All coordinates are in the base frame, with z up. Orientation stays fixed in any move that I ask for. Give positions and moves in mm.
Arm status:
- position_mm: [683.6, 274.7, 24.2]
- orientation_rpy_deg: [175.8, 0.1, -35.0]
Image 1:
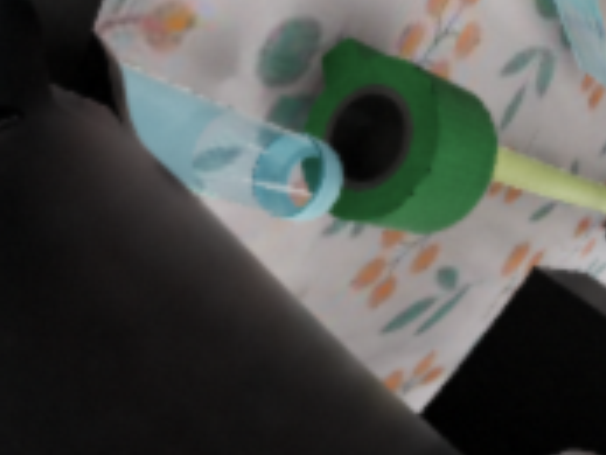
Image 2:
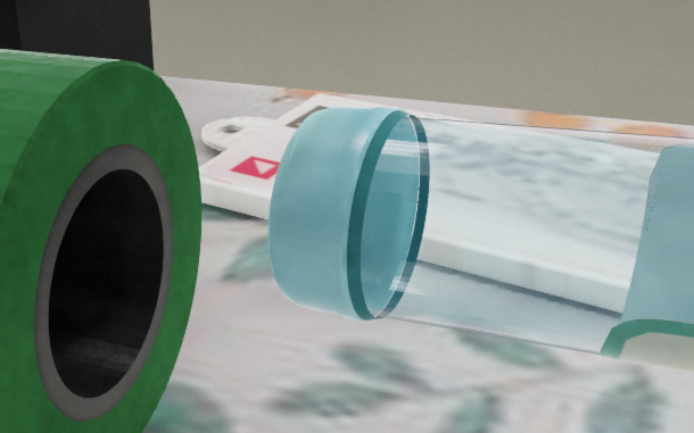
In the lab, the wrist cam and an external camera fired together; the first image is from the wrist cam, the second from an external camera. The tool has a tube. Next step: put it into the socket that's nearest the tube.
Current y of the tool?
274.7
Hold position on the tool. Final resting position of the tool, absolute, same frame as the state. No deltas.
[683.6, 274.7, 24.2]
